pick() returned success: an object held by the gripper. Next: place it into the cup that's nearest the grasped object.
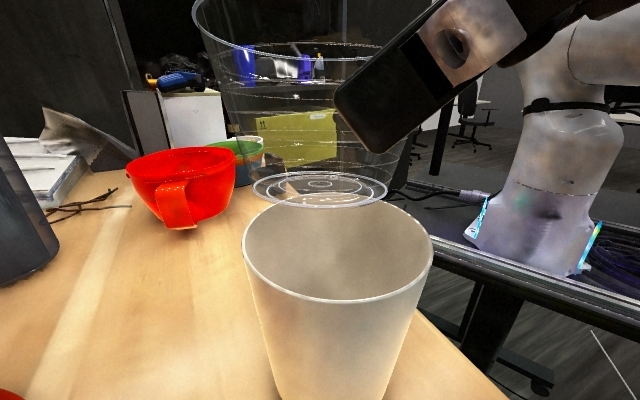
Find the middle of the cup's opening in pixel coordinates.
(335,230)
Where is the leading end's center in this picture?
(320,191)
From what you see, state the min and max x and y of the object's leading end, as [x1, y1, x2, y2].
[256, 177, 384, 213]
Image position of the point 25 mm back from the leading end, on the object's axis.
(321,137)
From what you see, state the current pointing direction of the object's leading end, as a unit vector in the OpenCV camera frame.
[-0.01, 0.95, 0.30]
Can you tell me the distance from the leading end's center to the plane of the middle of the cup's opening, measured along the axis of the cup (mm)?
24.8 mm
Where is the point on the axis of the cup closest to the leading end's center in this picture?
(336,188)
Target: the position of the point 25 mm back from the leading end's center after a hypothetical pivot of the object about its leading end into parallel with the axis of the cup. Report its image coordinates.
(320,139)
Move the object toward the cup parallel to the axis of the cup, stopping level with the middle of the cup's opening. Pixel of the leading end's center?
(320,234)
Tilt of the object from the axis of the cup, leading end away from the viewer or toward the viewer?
toward
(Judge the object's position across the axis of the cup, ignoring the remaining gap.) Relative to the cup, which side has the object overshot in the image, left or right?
Left
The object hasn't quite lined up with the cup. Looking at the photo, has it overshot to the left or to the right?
It has overshot to the left.
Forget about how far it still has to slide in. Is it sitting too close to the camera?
Yes
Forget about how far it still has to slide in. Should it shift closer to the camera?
No
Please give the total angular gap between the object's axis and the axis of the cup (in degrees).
9°
